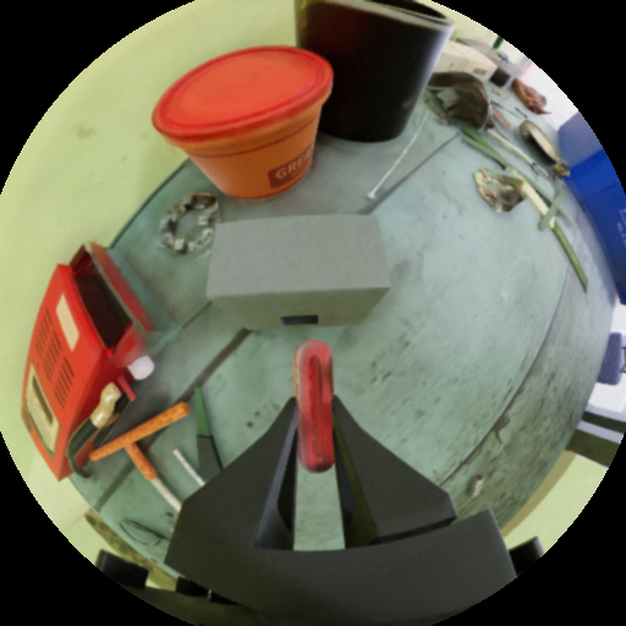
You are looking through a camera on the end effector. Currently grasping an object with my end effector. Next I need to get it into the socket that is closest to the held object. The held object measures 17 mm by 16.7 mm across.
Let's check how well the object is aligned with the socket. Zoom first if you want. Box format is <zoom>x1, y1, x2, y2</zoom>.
<zoom>190, 260, 380, 450</zoom>
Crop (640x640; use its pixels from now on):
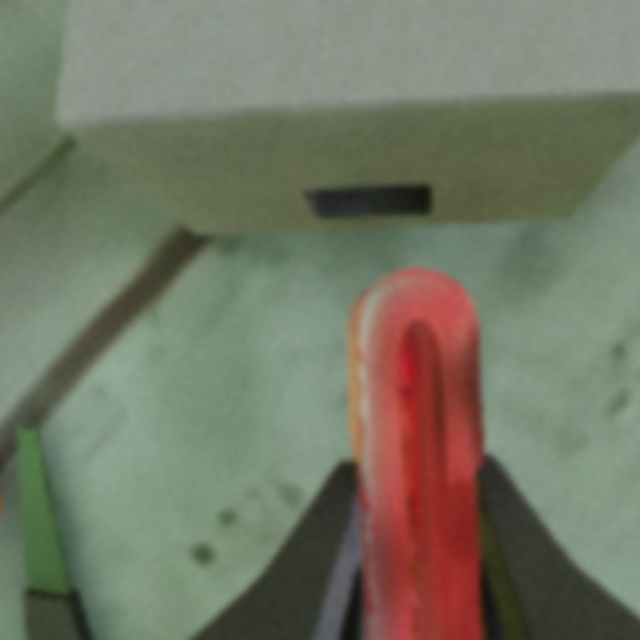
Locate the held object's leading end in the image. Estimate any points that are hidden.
(407, 272)
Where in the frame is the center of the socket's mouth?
(371, 202)
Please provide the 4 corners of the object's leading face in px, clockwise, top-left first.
(368, 277), (380, 268), (452, 266), (430, 276)
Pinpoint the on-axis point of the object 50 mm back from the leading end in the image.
(420, 607)
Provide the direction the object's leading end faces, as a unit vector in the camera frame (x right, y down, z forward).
[-0.04, -0.98, 0.19]
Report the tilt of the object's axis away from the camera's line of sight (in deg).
85.8 deg
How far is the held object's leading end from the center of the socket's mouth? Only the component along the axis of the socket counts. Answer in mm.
10.1 mm
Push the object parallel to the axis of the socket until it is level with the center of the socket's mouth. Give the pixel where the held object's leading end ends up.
(404, 204)
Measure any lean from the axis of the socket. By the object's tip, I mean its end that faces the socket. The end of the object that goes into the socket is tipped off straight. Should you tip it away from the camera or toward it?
away
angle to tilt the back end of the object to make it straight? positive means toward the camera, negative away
+4.6°
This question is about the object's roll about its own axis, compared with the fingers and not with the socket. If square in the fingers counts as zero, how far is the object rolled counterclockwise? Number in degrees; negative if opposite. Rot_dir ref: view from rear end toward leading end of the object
-9.3
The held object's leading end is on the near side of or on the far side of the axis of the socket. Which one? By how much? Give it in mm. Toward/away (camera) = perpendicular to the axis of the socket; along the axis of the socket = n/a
Unclear from this view: somewhere between 4.0 mm to the near side and 7.0 mm to the far side. I'd look again from closer, or from another side.
